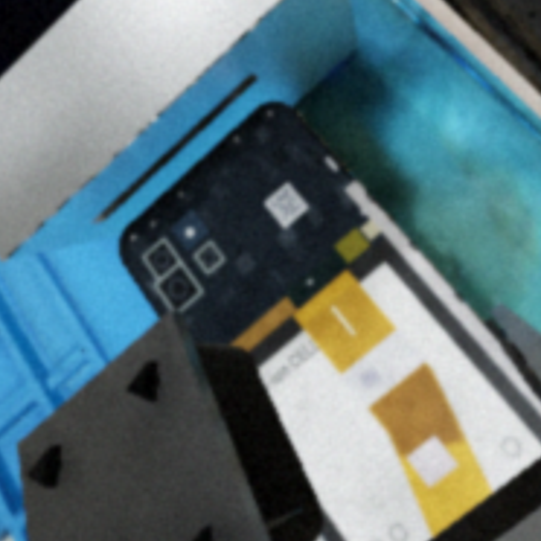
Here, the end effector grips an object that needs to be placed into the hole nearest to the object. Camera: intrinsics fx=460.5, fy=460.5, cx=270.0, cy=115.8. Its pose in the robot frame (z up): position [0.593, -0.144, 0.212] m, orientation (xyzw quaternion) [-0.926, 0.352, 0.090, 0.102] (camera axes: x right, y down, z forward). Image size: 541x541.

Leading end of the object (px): (194, 168)
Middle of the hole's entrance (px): (174, 150)
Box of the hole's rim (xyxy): [89, 72, 259, 223]
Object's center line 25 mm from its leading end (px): (242, 229)
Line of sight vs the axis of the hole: 71°
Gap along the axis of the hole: 10.5 mm
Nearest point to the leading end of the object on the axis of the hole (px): (192, 174)
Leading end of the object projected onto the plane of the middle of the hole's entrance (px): (175, 143)
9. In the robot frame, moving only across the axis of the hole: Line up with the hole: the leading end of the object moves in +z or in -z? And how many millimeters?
Unclear from this view: probably between 7.0 mm -z and 2.0 mm +z. I'd look again from closer, or from another side.
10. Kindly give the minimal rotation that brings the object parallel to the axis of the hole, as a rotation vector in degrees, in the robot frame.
[0, 0, 0]
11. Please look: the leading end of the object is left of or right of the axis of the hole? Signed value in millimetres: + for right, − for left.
1.6
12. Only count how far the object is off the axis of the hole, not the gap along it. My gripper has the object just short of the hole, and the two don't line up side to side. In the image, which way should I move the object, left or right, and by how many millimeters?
Left, 1.6 mm
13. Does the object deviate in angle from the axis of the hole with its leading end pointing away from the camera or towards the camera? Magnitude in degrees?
0°
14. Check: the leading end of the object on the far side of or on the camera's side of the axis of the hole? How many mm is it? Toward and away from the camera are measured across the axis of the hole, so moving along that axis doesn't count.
Can't tell exactly from this view: somewhere between 14.0 mm to the camera's side and 1.0 mm to the camera's side. A closer look or another angle would help.
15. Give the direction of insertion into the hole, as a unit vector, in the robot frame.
[0.00, 1.00, 0.00]
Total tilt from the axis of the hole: 0°
